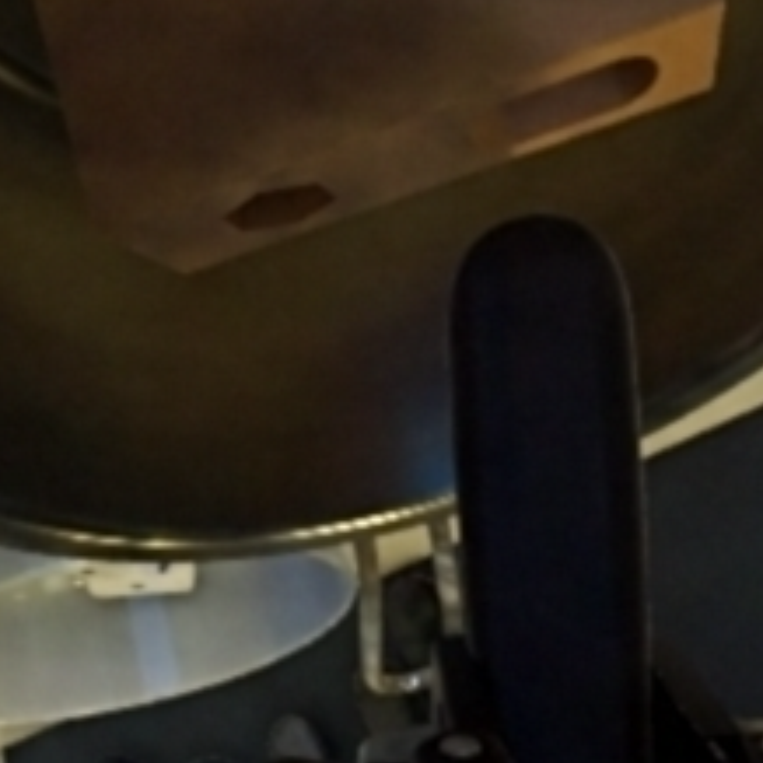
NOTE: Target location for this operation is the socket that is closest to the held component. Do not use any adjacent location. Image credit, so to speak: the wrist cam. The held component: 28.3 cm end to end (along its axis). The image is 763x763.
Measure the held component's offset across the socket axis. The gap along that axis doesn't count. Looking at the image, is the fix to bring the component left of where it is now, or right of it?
The fix is to bring it right.
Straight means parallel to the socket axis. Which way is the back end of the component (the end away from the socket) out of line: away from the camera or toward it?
Toward it
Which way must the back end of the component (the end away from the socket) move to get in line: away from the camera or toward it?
Away from the camera
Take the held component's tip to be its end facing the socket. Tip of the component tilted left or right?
Right
